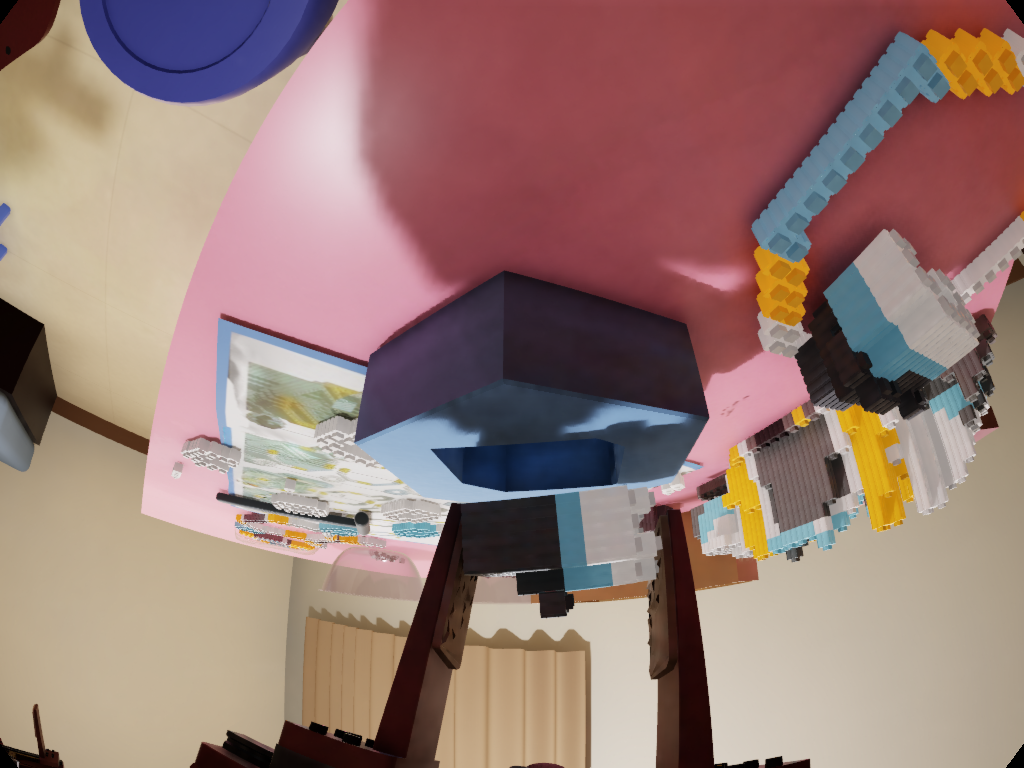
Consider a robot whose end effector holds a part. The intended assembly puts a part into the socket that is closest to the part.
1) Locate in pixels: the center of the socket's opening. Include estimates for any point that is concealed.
(535, 470)
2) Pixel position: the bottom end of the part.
(562, 507)
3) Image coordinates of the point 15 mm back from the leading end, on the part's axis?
(567, 560)
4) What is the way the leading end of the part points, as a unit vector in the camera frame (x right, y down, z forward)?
[-0.07, -0.89, 0.45]
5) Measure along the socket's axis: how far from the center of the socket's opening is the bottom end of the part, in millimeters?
10.5 mm
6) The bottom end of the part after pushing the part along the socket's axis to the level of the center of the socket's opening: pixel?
(561, 471)
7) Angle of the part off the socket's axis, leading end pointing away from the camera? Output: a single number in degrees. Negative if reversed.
-3
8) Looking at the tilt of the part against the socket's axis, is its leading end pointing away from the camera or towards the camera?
Towards
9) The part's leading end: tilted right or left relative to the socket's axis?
Left
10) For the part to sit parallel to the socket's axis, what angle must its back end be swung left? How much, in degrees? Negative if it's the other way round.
4
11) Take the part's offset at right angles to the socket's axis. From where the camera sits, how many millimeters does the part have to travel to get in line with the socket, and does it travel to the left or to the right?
7.1 mm, to the left
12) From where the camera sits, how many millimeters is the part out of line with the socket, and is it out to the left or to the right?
7.1 mm, to the right
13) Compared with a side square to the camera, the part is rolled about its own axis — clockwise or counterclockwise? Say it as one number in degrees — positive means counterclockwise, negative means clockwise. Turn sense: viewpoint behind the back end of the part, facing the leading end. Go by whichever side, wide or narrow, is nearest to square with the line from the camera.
2
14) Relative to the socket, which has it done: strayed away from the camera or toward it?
away
